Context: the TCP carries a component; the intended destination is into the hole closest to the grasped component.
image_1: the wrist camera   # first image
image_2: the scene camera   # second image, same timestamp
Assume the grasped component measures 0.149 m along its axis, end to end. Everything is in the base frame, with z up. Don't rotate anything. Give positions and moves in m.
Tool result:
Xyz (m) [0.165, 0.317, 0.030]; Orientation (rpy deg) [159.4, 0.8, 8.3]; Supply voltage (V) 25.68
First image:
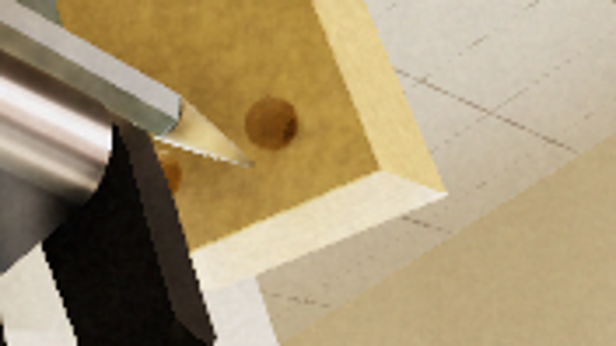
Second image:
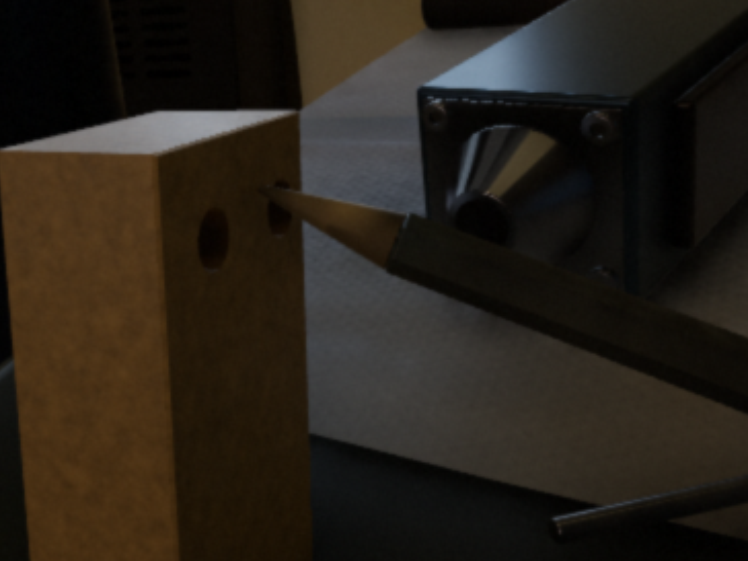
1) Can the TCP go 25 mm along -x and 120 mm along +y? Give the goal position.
[0.140, 0.437, 0.030]

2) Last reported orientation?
[159.4, 0.8, 8.3]
